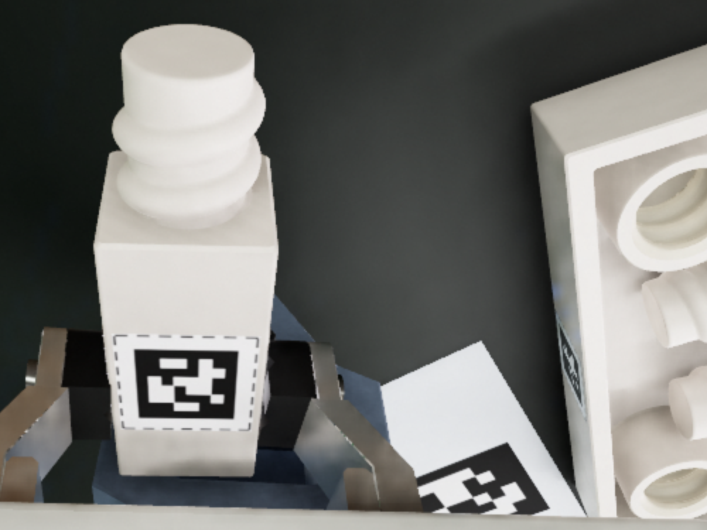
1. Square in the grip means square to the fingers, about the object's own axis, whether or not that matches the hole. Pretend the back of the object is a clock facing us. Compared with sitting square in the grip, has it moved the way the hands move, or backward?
It has moved the way the hands move, 2°.
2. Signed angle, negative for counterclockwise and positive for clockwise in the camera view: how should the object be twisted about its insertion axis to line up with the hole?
3°
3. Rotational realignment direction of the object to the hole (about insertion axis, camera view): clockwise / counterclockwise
clockwise
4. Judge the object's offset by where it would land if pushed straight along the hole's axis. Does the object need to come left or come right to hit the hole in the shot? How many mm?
Right, 14.2 mm
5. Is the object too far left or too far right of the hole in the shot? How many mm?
Left, 14.2 mm
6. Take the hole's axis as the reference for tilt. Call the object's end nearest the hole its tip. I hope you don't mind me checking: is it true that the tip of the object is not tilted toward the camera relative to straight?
Yes
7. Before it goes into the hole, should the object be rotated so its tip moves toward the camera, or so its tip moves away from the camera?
It should be rotated so its tip moves toward the camera.
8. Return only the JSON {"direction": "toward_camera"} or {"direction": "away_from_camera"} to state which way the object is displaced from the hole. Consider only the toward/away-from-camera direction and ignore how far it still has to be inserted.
{"direction": "toward_camera"}
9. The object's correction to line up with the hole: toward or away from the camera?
Away
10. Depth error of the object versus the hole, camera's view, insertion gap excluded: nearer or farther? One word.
nearer
